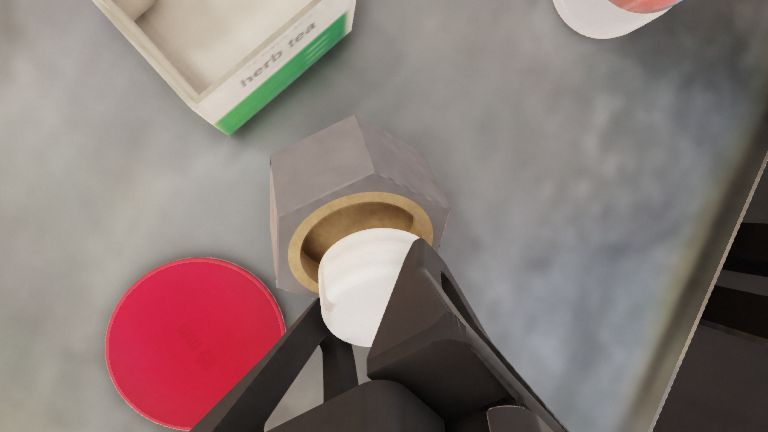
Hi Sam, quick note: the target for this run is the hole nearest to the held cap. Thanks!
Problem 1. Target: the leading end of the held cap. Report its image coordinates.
(377, 268)
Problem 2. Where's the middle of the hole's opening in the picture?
(362, 249)
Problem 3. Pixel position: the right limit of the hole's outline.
(421, 232)
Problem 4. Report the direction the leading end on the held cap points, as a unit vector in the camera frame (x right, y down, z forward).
[-0.09, -0.66, 0.74]
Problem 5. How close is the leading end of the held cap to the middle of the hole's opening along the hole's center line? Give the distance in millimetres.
10.8 mm
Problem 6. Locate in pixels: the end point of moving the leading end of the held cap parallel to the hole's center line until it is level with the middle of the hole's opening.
(371, 247)
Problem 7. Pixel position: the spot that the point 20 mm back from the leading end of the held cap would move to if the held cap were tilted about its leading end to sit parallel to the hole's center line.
(391, 313)
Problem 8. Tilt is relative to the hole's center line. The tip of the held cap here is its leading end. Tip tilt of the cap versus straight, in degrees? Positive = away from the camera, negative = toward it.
+2°
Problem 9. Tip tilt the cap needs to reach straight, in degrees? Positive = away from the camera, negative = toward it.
-2°
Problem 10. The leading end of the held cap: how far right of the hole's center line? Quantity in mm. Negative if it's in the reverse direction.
3.4
